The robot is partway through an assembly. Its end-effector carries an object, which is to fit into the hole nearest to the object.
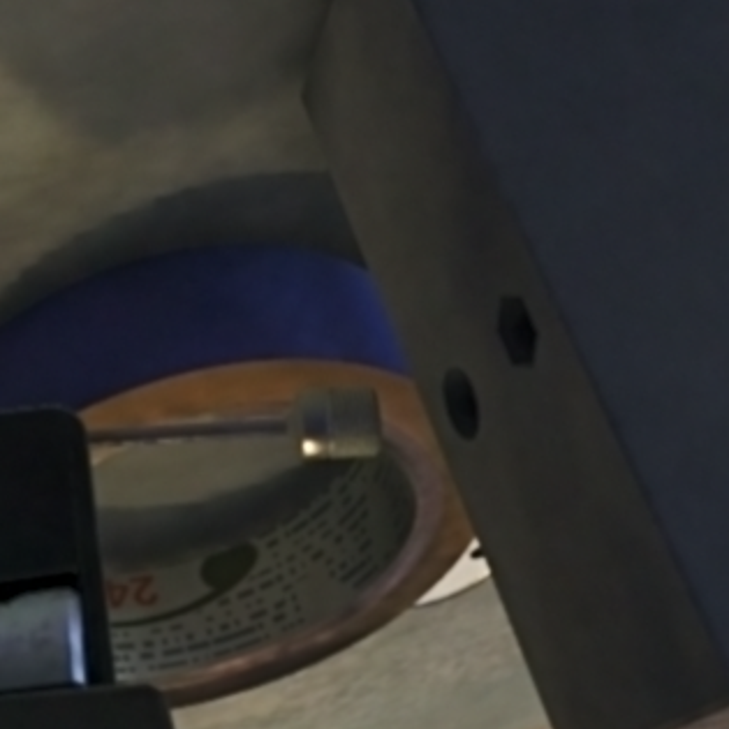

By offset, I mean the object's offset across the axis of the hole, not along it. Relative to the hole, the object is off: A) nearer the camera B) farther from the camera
A
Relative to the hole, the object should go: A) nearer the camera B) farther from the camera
B
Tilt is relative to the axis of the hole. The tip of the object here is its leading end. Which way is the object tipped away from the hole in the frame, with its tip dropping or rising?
dropping
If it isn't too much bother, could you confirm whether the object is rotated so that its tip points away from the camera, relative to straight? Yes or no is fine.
No
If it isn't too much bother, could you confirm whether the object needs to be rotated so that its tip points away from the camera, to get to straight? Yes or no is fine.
Yes
